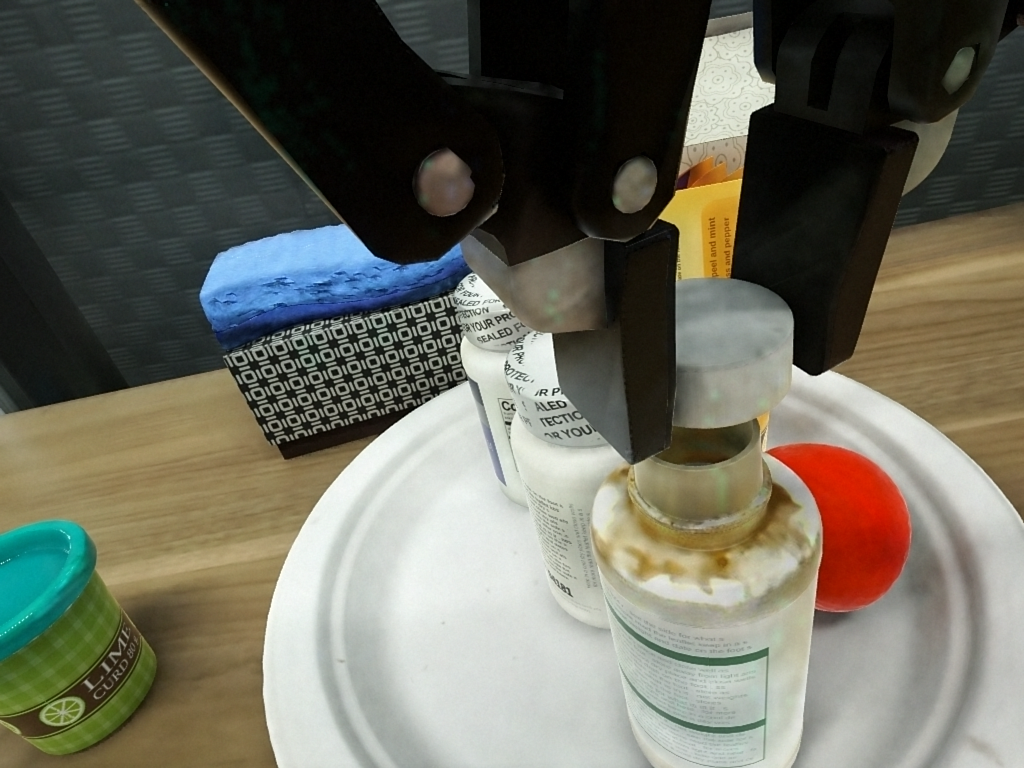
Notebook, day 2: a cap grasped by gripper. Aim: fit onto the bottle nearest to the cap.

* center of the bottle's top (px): x=694, y=427
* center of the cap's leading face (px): x=700, y=375
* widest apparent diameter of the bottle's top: 130 px
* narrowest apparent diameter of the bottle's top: 78 px
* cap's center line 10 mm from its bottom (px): x=700, y=323
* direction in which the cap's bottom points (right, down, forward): [0.19, 0.80, 0.57]
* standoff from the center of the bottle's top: 10 mm
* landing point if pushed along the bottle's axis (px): x=703, y=424
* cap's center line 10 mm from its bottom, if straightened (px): x=698, y=322
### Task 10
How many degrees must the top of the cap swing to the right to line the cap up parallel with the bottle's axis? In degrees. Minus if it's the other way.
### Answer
-1
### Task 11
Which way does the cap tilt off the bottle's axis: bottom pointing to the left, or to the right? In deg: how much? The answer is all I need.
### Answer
1° left
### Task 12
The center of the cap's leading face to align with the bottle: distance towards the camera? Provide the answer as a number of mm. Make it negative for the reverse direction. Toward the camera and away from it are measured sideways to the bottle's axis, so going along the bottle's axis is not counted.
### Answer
1
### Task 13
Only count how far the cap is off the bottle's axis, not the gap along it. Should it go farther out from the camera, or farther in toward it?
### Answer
Farther in toward the camera, 1 mm.
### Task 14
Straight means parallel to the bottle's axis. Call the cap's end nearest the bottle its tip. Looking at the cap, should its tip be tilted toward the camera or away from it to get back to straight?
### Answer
toward
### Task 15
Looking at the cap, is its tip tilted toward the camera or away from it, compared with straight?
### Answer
away
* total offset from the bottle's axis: 2 mm
